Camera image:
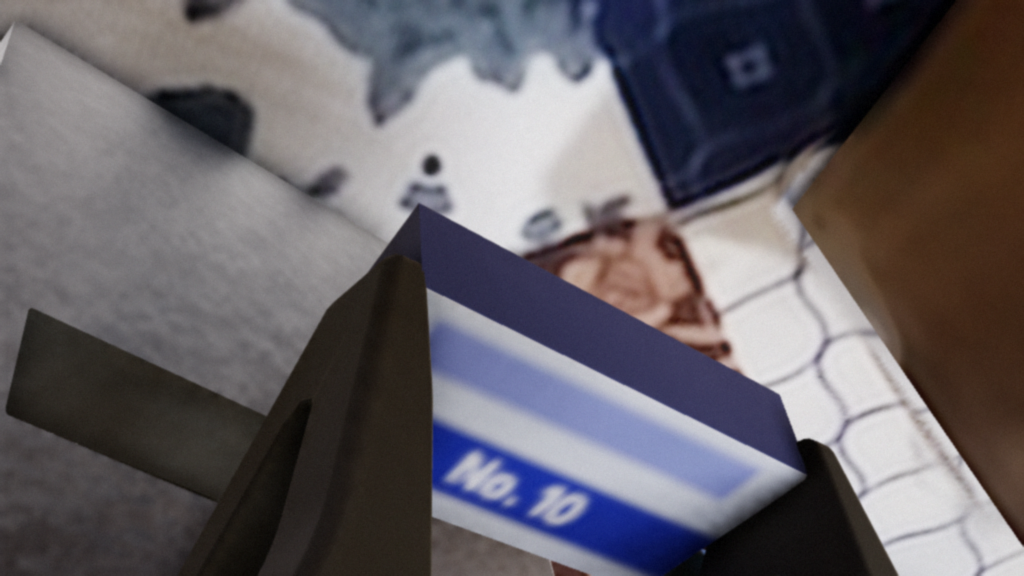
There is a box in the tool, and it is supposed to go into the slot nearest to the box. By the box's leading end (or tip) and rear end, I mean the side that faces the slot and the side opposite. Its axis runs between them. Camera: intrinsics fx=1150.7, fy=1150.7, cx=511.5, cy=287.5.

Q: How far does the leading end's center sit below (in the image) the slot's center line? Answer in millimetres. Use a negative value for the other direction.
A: 23.1
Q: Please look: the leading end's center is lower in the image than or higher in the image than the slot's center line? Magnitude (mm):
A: 23.1 mm lower
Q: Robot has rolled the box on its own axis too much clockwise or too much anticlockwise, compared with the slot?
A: clockwise
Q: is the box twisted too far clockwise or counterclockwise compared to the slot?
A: clockwise
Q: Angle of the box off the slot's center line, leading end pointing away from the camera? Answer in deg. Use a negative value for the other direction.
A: 8
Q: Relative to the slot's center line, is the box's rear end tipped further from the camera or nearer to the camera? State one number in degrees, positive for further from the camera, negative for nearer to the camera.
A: -8
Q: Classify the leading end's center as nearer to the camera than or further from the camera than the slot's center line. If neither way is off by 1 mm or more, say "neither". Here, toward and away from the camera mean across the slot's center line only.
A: neither
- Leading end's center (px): [472, 490]
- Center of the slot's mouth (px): [231, 451]
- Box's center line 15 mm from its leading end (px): [552, 415]
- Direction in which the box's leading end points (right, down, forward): [-0.60, 0.63, 0.49]
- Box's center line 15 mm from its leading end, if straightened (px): [560, 411]
